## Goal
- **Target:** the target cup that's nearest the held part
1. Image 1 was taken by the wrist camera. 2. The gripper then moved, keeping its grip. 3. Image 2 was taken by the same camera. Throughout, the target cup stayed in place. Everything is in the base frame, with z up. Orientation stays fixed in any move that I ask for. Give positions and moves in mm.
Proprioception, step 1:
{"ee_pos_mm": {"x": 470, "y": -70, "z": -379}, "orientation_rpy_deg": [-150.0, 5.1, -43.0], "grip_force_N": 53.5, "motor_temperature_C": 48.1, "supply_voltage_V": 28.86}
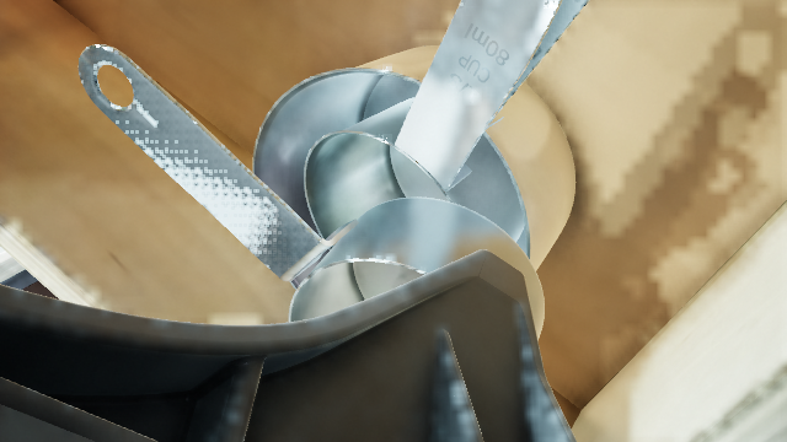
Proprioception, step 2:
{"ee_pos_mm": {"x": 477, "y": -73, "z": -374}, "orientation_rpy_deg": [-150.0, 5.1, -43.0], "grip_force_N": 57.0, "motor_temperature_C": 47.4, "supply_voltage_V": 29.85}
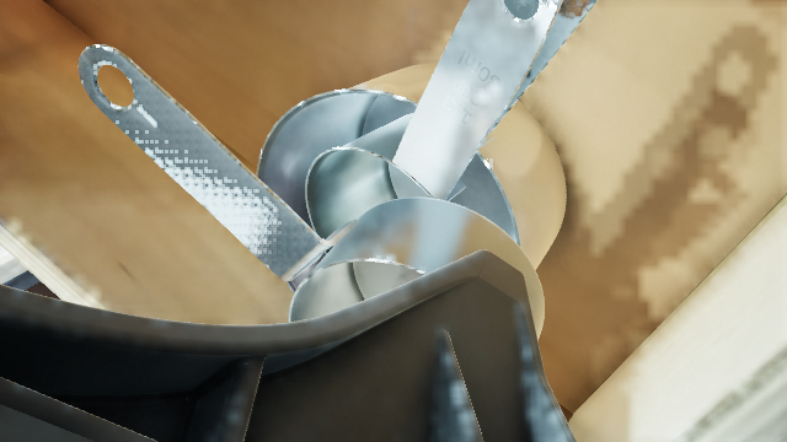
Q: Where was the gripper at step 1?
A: {"x": 470, "y": -70, "z": -379}
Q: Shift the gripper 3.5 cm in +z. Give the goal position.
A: {"x": 477, "y": -73, "z": -339}
